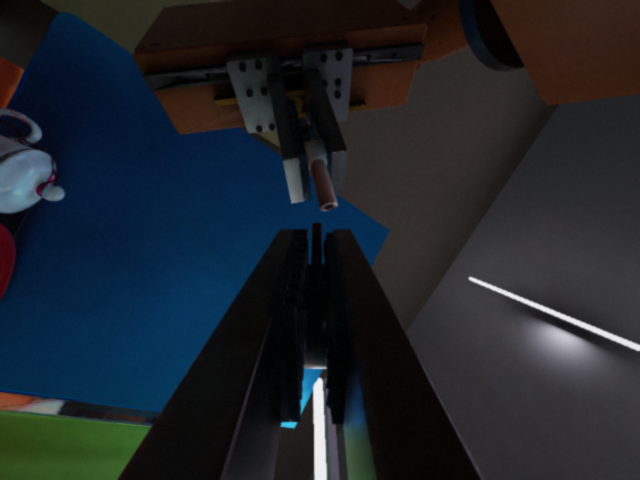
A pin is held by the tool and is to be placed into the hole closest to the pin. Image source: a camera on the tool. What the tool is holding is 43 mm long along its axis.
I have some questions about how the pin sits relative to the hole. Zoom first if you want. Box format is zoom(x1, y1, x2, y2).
zoom(260, 170, 400, 310)
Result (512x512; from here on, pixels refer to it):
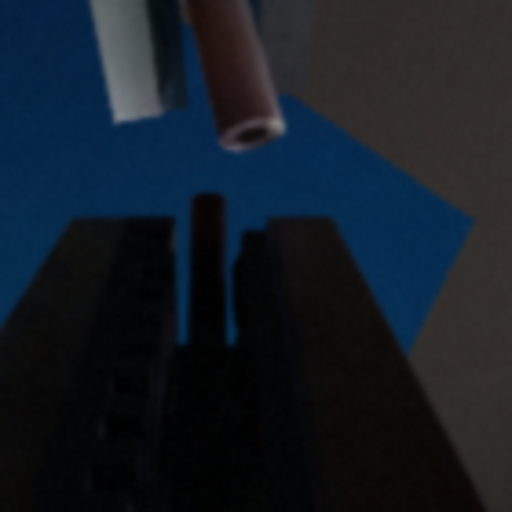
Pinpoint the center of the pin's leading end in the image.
(208, 197)
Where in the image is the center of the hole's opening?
(251, 133)
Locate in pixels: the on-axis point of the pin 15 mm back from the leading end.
(206, 354)
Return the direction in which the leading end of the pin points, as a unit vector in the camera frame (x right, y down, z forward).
[0.00, -0.93, 0.37]
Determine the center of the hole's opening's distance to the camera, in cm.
8.0 cm
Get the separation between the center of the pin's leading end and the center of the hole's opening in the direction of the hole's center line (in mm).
6.0
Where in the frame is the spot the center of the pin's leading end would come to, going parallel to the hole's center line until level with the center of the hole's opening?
(197, 140)
